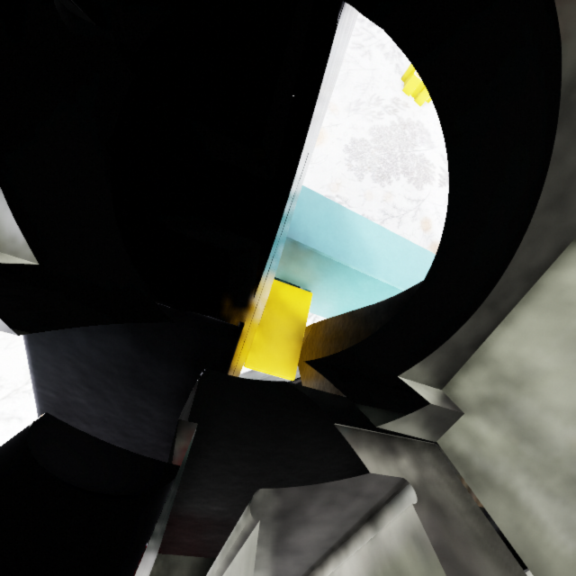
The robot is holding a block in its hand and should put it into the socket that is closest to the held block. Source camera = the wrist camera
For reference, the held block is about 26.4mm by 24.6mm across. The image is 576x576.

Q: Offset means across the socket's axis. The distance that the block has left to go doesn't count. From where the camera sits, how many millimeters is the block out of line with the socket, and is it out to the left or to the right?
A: 2 mm, to the right

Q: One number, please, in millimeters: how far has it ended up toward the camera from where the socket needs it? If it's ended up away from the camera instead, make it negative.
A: +4 mm

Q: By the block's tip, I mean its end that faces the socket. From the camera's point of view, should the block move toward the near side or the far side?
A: Toward the far side.

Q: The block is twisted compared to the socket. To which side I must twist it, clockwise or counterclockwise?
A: Clockwise

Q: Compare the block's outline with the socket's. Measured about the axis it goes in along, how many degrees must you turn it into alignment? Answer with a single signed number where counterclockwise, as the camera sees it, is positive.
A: -4 degrees
